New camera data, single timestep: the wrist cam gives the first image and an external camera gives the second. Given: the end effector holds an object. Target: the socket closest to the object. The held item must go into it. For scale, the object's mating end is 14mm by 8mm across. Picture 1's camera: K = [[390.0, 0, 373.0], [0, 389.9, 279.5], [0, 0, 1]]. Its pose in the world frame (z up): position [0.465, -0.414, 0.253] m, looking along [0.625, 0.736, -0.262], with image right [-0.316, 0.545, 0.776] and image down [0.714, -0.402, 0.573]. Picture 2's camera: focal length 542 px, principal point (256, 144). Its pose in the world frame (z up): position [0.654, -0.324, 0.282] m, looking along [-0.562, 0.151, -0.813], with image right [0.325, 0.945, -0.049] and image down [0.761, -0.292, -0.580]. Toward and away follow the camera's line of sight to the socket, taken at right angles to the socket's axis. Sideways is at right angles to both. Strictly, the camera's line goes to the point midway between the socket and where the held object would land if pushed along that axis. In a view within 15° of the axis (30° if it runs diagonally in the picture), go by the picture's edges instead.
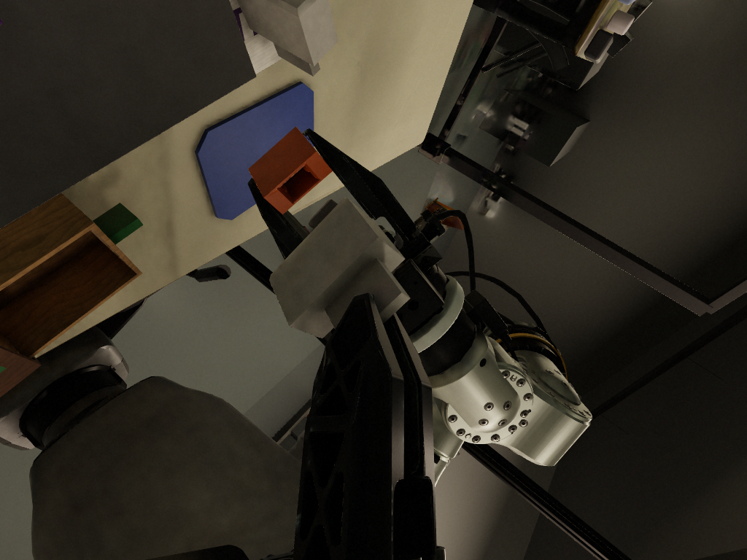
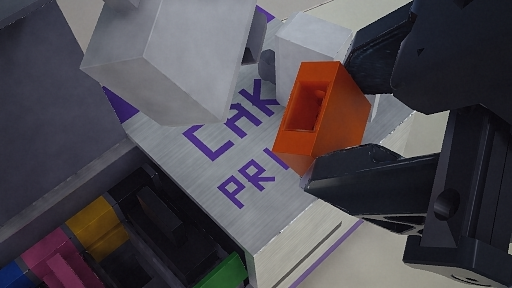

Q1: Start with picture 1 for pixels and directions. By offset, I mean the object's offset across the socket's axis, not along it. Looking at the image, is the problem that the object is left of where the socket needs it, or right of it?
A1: It's right of it.
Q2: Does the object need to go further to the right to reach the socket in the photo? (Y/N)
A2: N
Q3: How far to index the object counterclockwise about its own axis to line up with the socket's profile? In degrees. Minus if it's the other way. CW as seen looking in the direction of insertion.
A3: -7.2
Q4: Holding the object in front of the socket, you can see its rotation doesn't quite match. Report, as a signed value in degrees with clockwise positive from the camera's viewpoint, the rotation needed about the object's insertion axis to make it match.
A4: +7.2 degrees
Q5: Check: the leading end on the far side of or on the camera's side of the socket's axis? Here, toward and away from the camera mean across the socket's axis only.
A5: Camera's side
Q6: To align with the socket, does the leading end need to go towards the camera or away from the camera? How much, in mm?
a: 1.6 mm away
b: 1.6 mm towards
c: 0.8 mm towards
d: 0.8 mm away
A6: a
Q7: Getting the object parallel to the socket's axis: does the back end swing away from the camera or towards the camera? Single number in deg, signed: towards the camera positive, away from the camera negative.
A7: 0.2
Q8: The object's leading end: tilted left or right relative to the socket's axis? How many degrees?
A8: 0.5 degrees left
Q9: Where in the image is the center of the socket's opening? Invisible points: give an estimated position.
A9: (299, 183)
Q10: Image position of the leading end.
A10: (323, 212)
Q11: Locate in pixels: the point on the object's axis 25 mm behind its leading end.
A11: (347, 247)
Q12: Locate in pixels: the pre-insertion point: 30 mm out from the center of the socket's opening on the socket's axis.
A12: (321, 219)
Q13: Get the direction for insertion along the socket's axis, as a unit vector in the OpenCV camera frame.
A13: [-0.44, -0.64, 0.63]
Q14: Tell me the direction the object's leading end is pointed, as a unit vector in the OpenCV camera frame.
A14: [-0.44, -0.64, 0.63]
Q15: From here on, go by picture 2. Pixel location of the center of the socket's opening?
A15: (306, 105)
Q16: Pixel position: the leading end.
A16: (255, 47)
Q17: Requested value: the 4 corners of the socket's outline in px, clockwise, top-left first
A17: (299, 82), (328, 82), (313, 130), (284, 128)
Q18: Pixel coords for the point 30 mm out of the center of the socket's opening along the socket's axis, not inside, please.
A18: (254, 51)
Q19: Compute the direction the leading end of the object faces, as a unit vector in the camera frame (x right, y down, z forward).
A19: [0.52, 0.43, 0.74]
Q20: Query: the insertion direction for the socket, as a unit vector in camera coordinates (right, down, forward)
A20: [0.52, 0.42, 0.74]
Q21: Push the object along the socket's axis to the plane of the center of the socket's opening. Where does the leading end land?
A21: (304, 99)
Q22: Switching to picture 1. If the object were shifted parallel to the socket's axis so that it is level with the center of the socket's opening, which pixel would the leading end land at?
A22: (301, 179)
